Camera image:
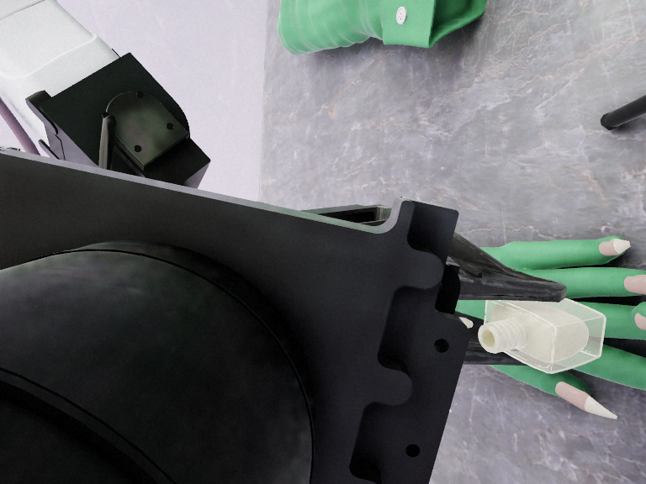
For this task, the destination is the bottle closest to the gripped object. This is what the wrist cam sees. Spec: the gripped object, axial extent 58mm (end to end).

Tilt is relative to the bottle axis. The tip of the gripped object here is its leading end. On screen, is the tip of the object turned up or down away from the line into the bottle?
down
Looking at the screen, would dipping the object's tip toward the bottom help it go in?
No
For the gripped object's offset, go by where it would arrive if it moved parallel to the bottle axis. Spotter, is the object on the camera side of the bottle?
No
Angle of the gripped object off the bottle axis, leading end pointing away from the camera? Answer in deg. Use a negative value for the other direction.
-2
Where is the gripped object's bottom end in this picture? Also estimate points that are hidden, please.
(471, 324)
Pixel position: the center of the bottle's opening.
(487, 338)
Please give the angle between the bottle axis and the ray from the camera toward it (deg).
48°
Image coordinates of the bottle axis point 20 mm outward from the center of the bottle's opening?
(445, 345)
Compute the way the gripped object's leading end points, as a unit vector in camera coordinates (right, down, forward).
[0.93, 0.17, 0.32]
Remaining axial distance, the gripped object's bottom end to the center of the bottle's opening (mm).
3.4 mm
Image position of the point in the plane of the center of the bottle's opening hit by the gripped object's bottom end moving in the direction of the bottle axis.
(478, 323)
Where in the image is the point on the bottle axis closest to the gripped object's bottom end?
(480, 339)
